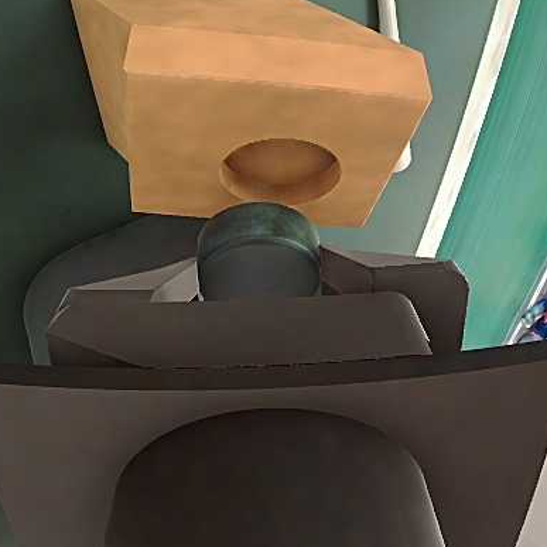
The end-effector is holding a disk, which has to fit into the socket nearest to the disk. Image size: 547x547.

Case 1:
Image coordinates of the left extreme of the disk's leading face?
(197, 246)

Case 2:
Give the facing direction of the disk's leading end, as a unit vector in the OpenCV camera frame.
[-0.01, -0.58, 0.81]

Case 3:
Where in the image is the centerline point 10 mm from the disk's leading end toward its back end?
(259, 269)

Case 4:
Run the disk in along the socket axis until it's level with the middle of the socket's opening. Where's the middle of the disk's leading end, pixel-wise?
(258, 184)

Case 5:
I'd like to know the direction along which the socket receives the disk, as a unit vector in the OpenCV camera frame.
[0.01, -0.79, 0.61]

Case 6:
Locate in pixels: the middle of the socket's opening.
(280, 174)

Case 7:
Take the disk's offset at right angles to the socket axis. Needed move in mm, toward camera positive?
5.8 mm

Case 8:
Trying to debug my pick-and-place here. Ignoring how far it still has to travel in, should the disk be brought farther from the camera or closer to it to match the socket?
Closer

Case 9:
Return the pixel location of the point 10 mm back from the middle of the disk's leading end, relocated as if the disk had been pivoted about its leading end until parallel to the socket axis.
(258, 274)

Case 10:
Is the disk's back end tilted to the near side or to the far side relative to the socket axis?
Near side

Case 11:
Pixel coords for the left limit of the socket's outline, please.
(219, 175)

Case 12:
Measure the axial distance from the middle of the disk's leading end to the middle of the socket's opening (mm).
23.0

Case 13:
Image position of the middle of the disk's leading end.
(258, 245)

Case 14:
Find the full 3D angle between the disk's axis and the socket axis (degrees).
17
